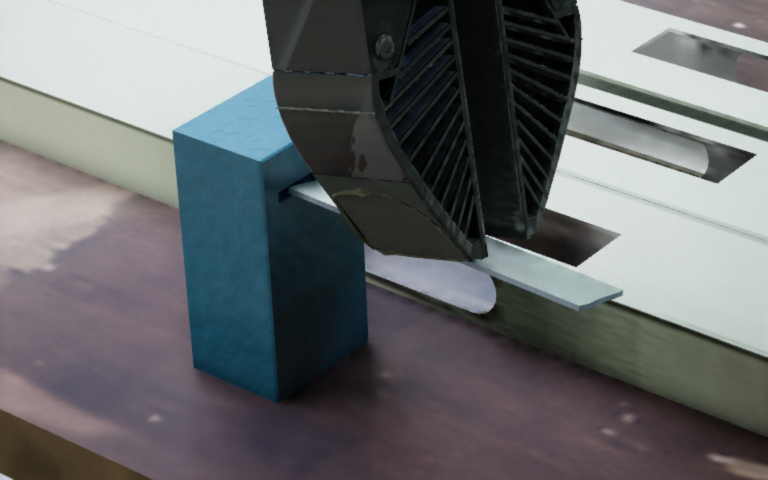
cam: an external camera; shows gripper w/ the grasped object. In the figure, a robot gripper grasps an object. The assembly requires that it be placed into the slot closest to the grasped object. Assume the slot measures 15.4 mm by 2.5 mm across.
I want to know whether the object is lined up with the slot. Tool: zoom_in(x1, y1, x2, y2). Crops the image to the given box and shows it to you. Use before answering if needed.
zoom_in(260, 130, 360, 230)
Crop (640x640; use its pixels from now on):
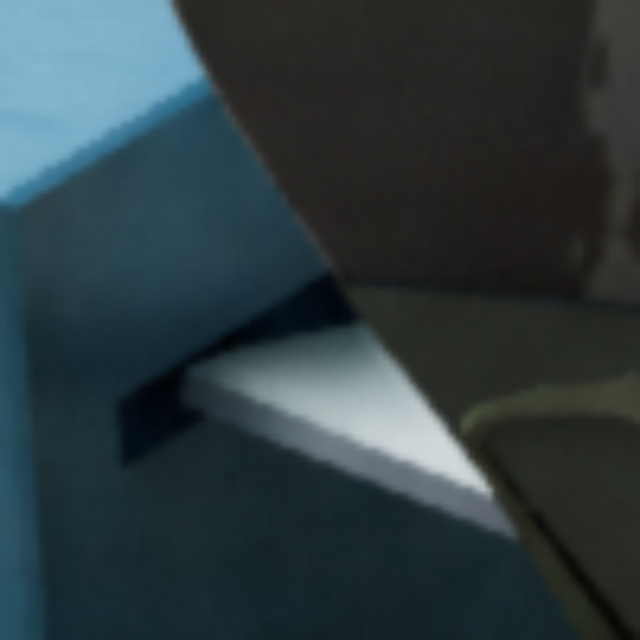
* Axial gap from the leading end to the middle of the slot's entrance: 2 mm
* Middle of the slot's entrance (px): [274, 339]
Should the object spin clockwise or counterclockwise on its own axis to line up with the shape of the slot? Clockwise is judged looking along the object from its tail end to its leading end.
Counterclockwise
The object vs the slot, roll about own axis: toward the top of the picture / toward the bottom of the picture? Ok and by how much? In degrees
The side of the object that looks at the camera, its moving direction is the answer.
13.1° up
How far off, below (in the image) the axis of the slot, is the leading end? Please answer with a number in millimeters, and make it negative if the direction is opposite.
0
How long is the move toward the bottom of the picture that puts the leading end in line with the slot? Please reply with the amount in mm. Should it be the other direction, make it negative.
0
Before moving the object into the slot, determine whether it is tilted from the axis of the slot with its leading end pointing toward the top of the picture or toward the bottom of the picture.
Up
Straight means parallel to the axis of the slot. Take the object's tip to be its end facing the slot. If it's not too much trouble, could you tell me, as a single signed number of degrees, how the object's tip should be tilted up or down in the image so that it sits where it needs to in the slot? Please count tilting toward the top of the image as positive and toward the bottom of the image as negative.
-1.8°
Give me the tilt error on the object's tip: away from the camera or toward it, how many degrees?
Away from the camera, 3.7°
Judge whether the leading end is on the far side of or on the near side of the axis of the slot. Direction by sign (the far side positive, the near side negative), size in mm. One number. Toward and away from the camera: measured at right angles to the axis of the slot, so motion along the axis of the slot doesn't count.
0
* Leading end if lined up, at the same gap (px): [321, 356]
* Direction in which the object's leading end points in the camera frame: [-0.74, -0.30, 0.60]
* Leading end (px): [321, 344]
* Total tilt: 4.1°
